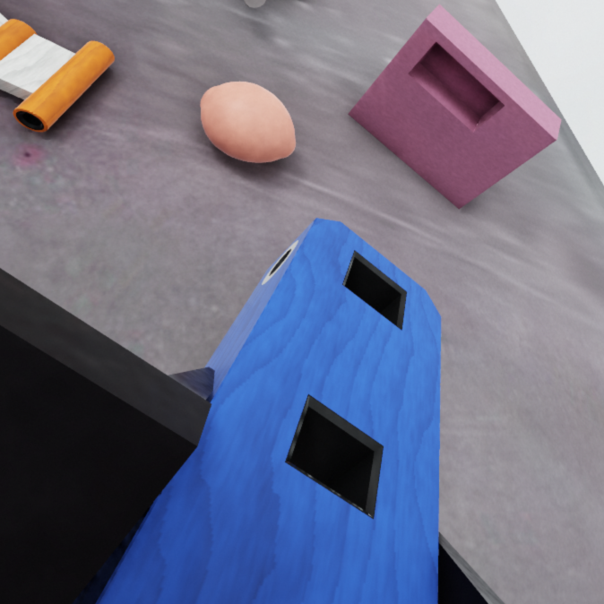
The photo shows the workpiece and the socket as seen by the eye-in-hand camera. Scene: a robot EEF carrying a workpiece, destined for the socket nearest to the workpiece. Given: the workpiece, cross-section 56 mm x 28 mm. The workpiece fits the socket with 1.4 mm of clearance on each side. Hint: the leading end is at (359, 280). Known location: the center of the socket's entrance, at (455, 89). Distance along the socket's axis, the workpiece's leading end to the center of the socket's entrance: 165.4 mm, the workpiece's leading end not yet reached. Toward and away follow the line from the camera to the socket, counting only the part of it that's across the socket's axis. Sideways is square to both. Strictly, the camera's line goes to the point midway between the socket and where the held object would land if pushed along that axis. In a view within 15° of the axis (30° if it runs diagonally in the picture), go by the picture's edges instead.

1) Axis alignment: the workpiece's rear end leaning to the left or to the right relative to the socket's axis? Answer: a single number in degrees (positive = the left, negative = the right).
-7

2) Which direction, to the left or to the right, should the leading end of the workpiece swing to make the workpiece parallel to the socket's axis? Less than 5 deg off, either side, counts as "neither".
right

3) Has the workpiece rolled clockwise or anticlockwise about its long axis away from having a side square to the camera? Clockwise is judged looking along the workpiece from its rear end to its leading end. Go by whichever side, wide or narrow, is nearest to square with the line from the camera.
clockwise

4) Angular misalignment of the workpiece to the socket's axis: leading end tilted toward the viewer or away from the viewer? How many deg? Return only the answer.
22 deg away

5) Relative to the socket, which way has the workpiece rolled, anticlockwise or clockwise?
clockwise

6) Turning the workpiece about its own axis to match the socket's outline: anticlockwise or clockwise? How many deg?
2 deg anticlockwise

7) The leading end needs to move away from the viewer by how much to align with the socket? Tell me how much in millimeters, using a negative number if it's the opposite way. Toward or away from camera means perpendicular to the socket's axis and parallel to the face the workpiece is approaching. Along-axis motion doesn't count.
+11.0

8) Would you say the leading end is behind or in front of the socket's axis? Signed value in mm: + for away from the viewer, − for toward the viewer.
-11.0

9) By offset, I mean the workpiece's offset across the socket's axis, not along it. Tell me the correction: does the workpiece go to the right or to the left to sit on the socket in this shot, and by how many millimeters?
To the left, 6.5 millimeters
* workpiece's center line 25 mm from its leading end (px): (345, 326)
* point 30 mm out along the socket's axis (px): (441, 112)
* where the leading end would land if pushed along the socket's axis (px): (472, 81)
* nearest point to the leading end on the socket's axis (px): (335, 285)
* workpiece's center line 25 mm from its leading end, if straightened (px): (326, 338)
